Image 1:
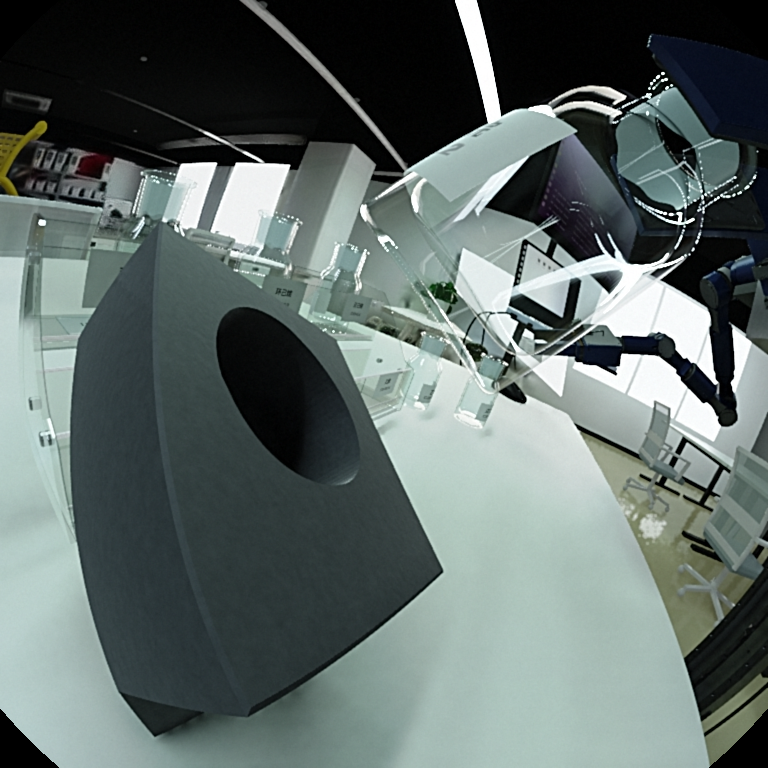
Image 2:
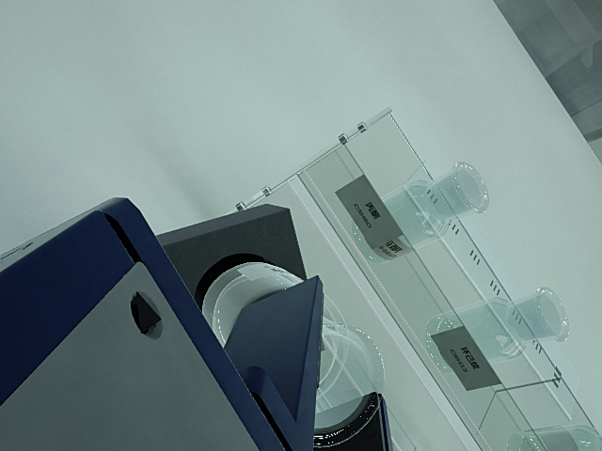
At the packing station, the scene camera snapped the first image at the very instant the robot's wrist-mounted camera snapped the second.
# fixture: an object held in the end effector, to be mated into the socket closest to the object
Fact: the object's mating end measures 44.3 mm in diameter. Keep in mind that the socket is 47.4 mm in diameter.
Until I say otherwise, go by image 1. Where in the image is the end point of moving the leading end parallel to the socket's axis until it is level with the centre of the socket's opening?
(288, 395)

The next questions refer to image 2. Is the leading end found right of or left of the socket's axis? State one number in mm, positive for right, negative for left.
-3.5

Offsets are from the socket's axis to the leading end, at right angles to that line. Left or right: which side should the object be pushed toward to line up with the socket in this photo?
right

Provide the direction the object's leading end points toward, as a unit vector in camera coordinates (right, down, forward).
[-0.32, -0.09, 0.94]

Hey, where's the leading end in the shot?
(252, 311)

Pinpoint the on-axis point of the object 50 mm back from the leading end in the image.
(286, 345)

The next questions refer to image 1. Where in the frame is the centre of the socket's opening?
(297, 390)

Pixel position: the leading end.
(423, 301)

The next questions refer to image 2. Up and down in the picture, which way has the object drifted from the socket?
Up

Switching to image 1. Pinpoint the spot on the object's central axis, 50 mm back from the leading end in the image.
(614, 183)

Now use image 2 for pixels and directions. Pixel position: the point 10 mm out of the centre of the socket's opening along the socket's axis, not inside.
(247, 305)

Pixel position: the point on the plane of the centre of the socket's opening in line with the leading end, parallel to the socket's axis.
(235, 294)

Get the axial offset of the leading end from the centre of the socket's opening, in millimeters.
34.2 mm

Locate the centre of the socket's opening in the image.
(242, 301)

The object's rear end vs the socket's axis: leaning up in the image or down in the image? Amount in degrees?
Up, 0.1°

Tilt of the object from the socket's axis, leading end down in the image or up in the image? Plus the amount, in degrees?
Down, 0.1°
